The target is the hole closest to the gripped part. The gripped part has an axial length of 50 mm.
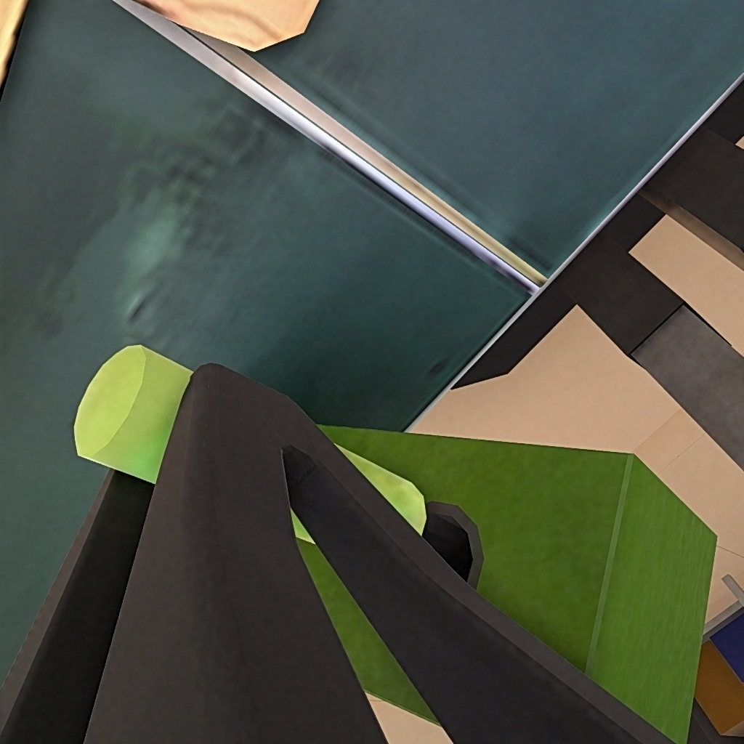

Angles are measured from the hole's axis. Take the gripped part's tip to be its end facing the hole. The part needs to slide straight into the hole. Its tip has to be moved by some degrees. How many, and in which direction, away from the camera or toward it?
5 degrees, away from the camera.

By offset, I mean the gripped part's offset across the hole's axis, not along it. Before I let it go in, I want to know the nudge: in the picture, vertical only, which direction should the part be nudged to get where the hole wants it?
Down
